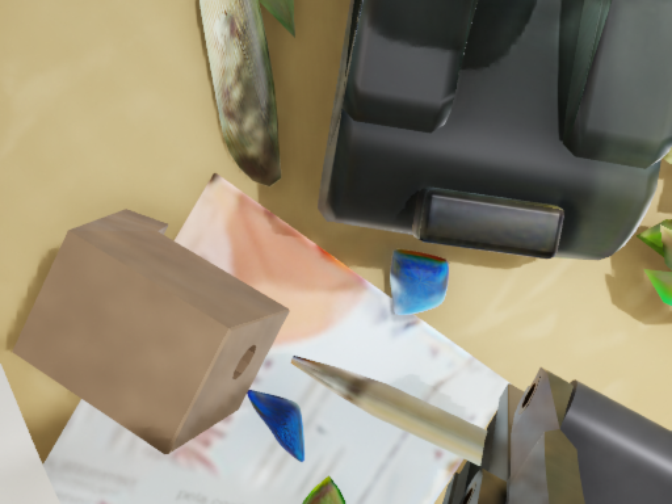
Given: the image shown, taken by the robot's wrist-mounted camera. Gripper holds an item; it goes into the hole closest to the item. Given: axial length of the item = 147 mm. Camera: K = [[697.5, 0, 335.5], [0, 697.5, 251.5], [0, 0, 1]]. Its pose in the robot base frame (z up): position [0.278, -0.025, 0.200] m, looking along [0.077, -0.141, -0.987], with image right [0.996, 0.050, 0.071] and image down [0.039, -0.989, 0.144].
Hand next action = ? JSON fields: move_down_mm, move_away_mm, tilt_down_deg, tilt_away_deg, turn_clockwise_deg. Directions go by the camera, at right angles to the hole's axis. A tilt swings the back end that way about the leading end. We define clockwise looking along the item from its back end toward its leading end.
{"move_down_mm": 6.2, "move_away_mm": -6.9, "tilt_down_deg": 6, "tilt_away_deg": -12, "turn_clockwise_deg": 0}
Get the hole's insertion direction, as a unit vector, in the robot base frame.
[-0.85, 0.40, -0.33]
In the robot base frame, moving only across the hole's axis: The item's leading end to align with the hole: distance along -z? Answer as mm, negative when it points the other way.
-7.9
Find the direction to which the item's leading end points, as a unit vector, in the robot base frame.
[-0.92, 0.38, -0.10]
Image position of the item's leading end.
(291, 358)
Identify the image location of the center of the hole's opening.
(244, 362)
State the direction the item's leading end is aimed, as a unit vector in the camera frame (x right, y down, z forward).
[-0.90, -0.43, -0.02]
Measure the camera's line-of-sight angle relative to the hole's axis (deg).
76°
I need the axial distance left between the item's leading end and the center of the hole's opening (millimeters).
7.6 mm
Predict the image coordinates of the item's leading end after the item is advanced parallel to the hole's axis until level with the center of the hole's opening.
(264, 342)
